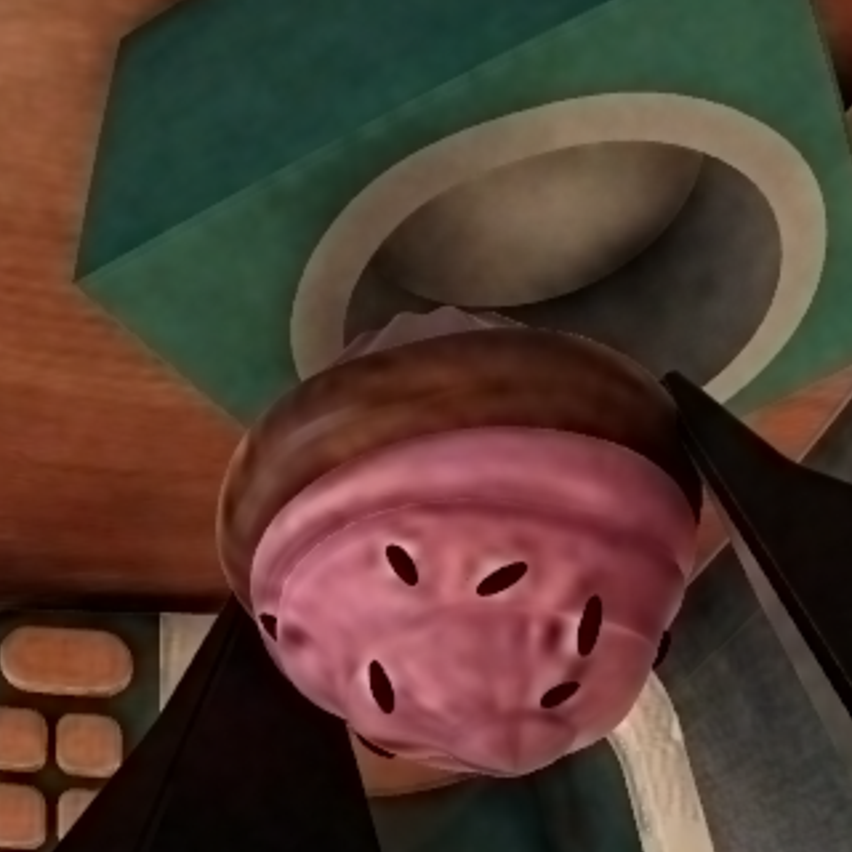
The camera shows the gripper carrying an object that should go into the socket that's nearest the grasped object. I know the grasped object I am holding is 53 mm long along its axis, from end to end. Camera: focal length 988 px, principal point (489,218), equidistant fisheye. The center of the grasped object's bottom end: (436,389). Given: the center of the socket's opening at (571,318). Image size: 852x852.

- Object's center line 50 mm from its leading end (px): (509,742)
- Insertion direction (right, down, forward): [-0.18, -0.66, 0.73]
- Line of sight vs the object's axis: 41°
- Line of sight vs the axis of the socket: 50°
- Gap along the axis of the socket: 4 mm
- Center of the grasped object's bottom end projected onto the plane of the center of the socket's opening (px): (431,362)

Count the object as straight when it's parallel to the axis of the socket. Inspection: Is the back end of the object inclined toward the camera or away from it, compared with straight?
The back end is inclined 11° toward the camera.

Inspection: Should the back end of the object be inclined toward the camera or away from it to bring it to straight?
The back end should be inclined 11° away from the camera.

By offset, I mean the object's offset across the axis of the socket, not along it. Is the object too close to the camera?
No.

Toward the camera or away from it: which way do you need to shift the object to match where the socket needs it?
Toward

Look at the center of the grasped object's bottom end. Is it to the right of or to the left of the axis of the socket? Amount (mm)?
Left, 19 mm
